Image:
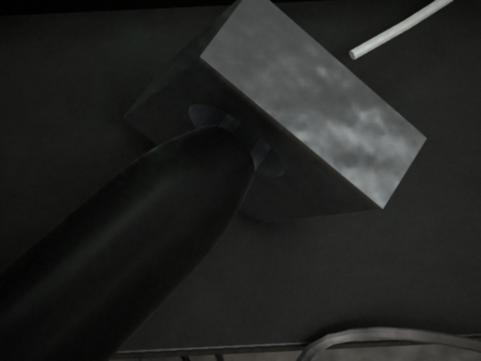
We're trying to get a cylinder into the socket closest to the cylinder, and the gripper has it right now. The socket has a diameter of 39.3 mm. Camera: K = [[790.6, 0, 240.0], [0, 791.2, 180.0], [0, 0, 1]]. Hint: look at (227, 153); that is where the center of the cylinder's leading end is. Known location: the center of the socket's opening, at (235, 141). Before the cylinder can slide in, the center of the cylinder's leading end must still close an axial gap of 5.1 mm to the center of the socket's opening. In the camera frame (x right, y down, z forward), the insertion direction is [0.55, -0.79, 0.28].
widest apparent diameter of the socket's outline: 114 px
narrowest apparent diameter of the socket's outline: 36 px
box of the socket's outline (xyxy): [188, 104, 283, 176]
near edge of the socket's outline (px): (247, 125)
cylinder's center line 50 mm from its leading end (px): (129, 244)
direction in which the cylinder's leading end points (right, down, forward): [0.59, -0.58, 0.57]
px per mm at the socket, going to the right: 2.9
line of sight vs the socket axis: 72°
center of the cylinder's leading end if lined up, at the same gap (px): (227, 153)
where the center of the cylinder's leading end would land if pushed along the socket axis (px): (235, 141)

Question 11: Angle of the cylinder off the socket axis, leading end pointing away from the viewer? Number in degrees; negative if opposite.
18

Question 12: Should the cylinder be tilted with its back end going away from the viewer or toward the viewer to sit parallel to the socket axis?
away

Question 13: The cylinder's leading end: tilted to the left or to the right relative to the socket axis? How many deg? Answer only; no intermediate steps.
right, 10°
